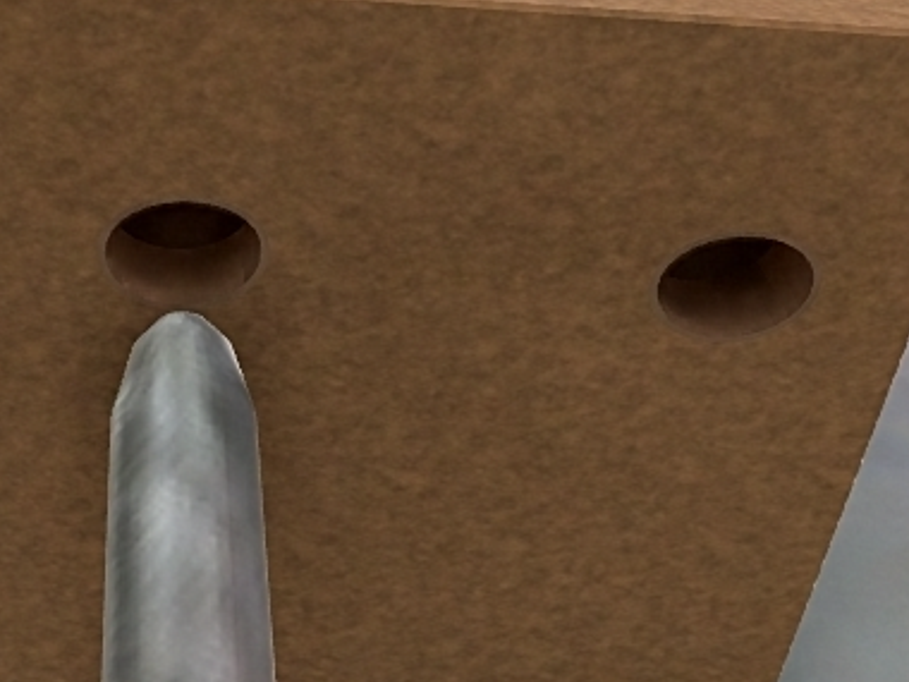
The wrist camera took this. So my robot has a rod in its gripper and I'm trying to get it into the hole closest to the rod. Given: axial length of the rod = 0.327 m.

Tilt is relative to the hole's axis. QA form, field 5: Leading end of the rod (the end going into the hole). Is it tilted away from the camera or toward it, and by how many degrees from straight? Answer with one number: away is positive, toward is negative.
-8°
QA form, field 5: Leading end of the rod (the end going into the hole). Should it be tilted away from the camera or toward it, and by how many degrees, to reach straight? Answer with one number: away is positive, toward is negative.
8°
